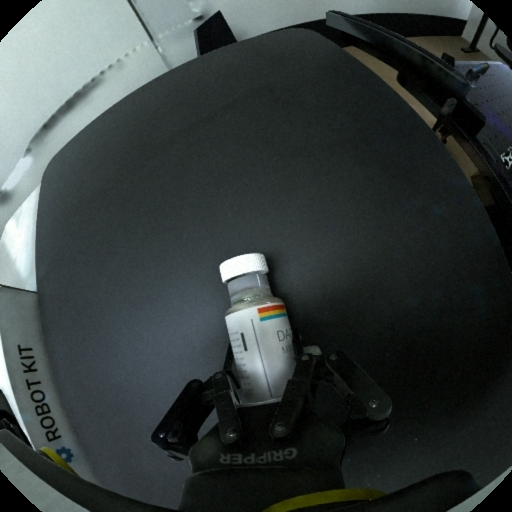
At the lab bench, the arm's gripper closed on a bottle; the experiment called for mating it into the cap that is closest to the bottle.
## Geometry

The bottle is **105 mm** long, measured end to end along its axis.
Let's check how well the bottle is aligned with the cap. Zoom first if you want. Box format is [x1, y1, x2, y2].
[160, 250, 360, 450]
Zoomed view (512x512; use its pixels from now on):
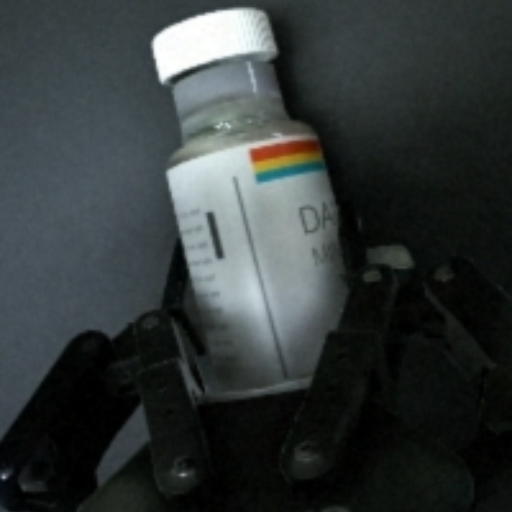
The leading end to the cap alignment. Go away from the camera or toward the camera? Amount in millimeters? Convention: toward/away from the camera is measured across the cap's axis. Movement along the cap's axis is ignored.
Can't tell exactly from this view: probably between 10.0 mm toward and 12.0 mm away. I'd look again from closer, or from another side.
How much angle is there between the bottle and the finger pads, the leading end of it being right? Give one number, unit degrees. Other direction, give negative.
-0.8
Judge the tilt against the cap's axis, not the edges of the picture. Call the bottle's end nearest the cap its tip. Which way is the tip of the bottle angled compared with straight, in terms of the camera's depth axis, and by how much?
Away from the camera, 6.5°
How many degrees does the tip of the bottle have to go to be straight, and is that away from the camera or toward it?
6.5°, toward the camera
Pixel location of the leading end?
(223, 79)
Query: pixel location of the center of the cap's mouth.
(219, 69)
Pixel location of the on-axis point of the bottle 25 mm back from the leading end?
(240, 151)
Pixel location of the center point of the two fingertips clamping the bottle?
(271, 235)
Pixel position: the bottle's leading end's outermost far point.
(226, 91)
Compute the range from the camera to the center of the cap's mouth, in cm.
19.5 cm
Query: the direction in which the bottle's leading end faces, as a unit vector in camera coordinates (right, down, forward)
[-0.24, -0.90, 0.35]
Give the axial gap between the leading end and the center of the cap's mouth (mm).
3.0
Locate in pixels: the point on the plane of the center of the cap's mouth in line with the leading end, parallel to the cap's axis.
(221, 71)
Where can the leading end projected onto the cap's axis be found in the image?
(222, 78)
